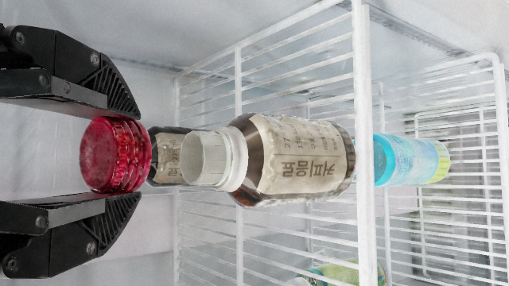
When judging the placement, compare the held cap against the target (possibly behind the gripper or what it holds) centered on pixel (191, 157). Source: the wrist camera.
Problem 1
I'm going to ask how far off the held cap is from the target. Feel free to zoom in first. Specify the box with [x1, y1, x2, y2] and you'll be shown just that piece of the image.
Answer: [50, 50, 280, 280]
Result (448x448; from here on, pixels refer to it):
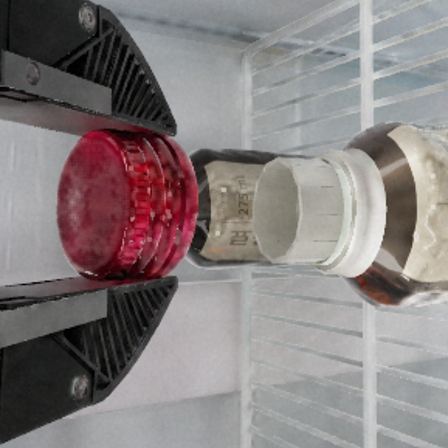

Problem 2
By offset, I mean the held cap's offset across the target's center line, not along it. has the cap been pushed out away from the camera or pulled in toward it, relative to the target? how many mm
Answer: pulled in toward the camera, 9.8 mm

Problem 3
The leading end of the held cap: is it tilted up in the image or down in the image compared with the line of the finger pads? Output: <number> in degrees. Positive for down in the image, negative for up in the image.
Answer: 1

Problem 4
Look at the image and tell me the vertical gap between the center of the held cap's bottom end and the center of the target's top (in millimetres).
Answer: 39.8 mm

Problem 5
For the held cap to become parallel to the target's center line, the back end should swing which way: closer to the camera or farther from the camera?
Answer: Farther

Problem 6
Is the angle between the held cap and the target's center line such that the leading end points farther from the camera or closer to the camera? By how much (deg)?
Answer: Farther, 14°

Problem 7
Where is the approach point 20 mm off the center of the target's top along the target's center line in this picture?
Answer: (214, 209)

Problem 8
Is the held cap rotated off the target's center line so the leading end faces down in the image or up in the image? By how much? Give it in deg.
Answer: 0°

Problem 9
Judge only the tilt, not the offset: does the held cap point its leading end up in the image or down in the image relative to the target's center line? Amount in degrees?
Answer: 0°

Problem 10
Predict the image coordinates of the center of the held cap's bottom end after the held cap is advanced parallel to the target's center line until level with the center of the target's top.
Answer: (291, 208)

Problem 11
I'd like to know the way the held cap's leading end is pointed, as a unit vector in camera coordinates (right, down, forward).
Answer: [0.61, 0.05, 0.79]

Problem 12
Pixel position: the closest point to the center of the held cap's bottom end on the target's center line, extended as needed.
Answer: (146, 208)

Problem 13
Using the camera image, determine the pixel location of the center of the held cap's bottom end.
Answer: (158, 206)

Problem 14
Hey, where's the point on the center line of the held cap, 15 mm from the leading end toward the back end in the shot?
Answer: (104, 204)

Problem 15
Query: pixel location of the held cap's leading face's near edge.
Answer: (202, 206)
